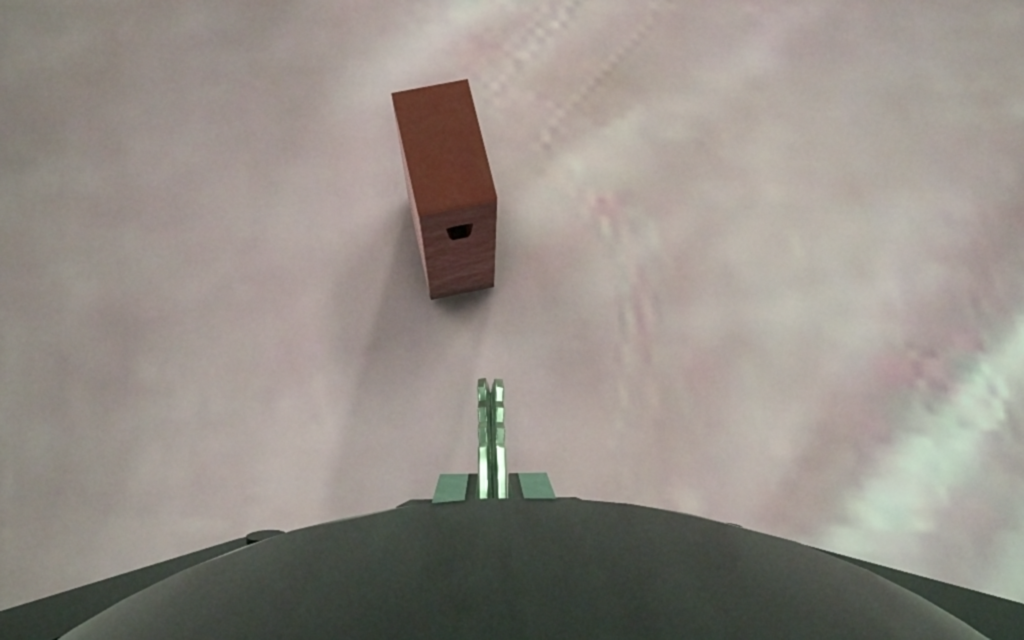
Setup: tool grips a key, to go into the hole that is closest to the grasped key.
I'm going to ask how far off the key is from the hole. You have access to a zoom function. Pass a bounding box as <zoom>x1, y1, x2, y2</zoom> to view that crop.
<zoom>300, 160, 670, 530</zoom>
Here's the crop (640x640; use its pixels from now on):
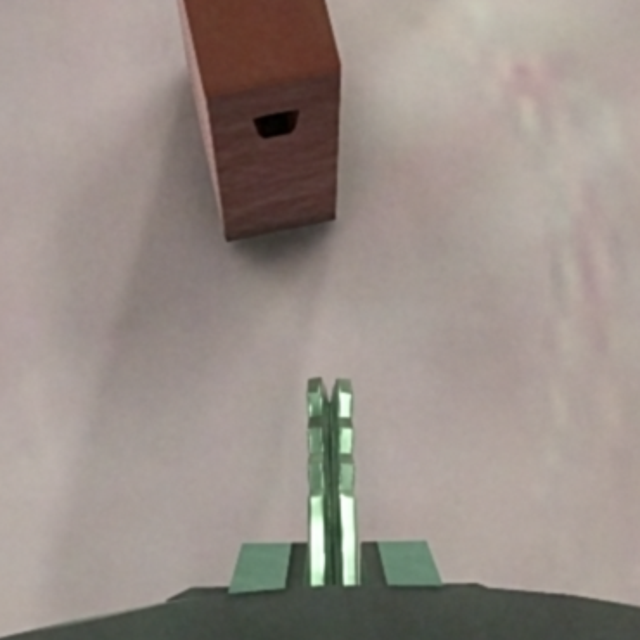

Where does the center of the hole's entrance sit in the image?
[276, 124]

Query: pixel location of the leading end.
[329, 388]

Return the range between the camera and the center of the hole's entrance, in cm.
21.3 cm

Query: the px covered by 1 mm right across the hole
8.1

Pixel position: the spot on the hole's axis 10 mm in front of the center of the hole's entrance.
[293, 198]

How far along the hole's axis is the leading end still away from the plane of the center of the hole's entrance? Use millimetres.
34.9 mm

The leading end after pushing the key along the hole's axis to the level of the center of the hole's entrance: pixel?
[267, 120]

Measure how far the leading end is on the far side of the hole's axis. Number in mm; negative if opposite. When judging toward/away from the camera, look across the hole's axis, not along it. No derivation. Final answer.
-2.1

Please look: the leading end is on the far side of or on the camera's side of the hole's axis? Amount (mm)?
camera's side, 2.1 mm

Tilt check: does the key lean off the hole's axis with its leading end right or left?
right

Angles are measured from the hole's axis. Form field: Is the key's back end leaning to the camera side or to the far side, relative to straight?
The back end leans 26° to the camera side.
